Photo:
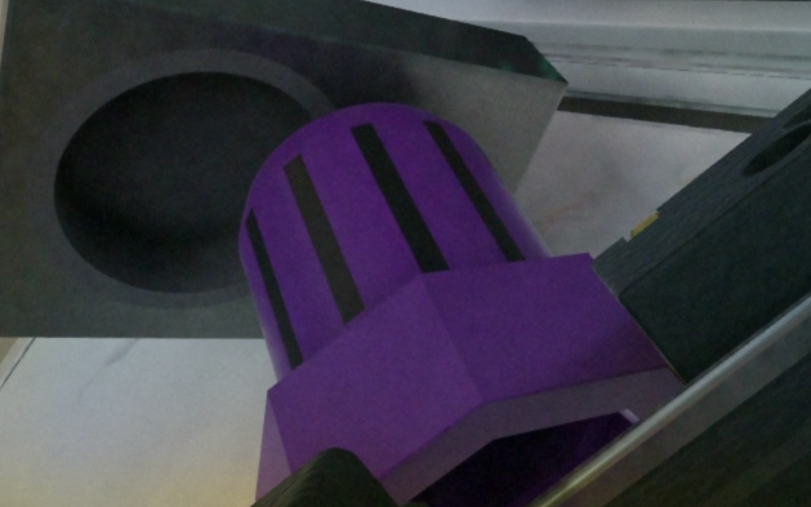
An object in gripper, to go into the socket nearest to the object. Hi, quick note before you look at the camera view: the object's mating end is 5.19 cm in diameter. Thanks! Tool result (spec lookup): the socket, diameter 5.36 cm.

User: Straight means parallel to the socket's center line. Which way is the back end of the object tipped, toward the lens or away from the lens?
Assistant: Away from the lens
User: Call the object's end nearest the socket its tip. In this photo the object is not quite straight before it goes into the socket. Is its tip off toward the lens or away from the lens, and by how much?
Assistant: Toward the lens, 3°
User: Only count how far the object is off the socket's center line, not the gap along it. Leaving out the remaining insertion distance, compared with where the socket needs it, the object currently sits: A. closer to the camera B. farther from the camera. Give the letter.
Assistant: B
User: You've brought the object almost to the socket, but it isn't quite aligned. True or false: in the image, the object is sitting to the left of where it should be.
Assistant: False
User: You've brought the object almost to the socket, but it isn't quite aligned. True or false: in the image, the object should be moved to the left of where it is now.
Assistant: True
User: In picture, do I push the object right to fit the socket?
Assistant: No
